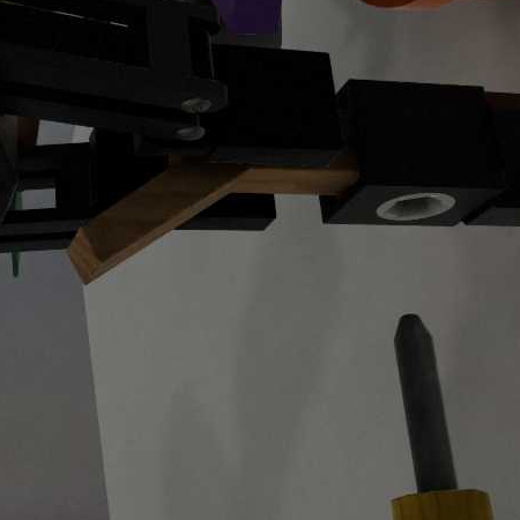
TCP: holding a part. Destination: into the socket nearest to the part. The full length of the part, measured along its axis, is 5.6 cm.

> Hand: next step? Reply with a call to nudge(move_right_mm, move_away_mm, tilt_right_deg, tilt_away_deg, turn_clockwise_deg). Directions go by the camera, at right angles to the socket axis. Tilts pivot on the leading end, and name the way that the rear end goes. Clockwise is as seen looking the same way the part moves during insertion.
nudge(4.4, 3.1, 1, 0, 0)
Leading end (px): [409, 315]
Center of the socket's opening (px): [415, 206]
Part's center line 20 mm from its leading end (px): [429, 440]
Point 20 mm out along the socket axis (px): [436, 318]
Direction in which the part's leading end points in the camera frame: [-0.06, -0.86, 0.50]
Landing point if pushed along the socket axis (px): [389, 205]
